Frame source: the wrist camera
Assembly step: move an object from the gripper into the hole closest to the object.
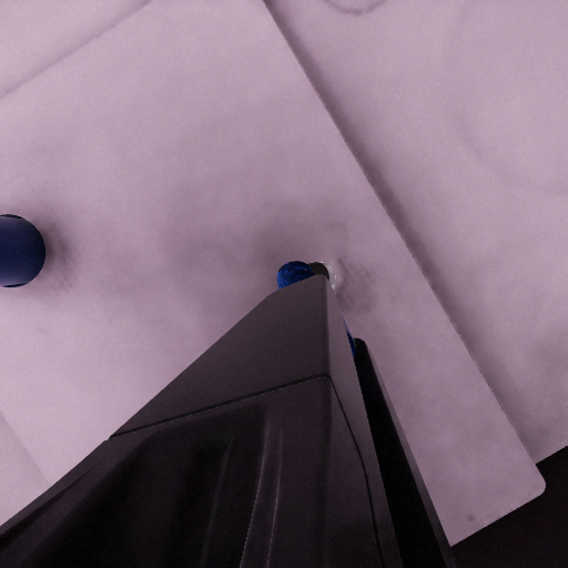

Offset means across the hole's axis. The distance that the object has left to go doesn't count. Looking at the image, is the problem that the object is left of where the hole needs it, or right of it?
It's left of it.
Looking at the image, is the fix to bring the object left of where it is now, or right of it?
The fix is to bring it right.
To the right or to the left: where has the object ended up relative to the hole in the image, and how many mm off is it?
To the left, 5.5 mm
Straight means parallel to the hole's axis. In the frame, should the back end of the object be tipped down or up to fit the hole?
up
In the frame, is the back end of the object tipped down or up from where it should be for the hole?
down
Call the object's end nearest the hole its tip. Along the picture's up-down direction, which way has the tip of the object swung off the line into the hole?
Upward
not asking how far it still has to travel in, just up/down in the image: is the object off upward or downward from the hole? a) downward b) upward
b
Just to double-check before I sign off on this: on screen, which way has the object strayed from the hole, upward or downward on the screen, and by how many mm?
Upward, 1.6 mm
